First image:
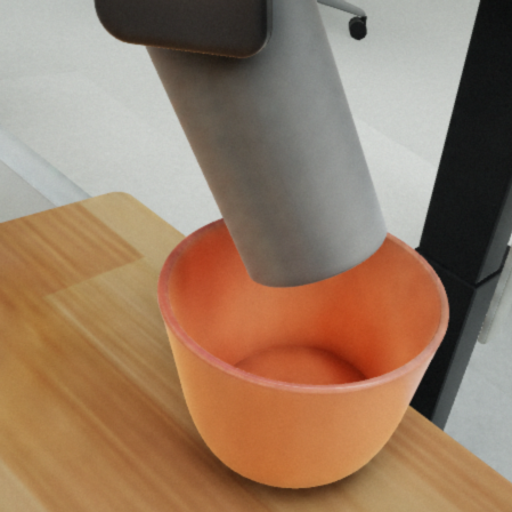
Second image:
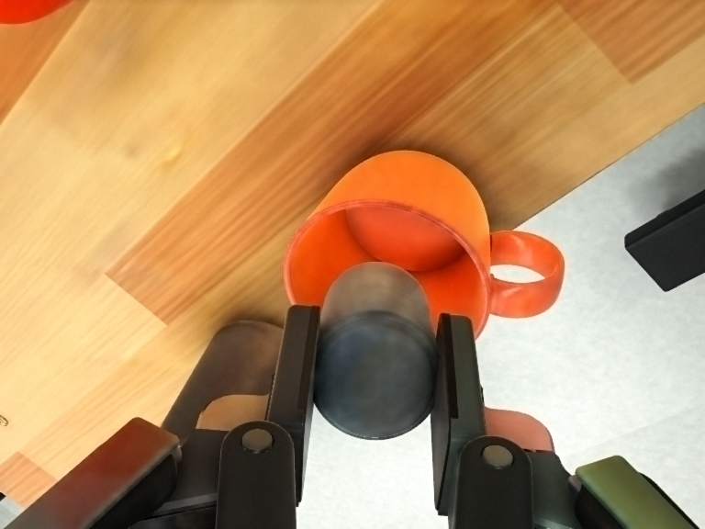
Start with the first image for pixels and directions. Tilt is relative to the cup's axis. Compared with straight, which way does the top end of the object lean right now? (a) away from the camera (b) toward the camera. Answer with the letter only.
a
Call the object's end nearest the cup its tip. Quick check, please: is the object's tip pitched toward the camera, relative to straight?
Yes
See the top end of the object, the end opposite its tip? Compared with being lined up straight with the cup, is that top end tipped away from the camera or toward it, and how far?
Away from the camera, 11 degrees.
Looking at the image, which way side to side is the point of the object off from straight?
Right
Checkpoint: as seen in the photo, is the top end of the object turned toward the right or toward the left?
left
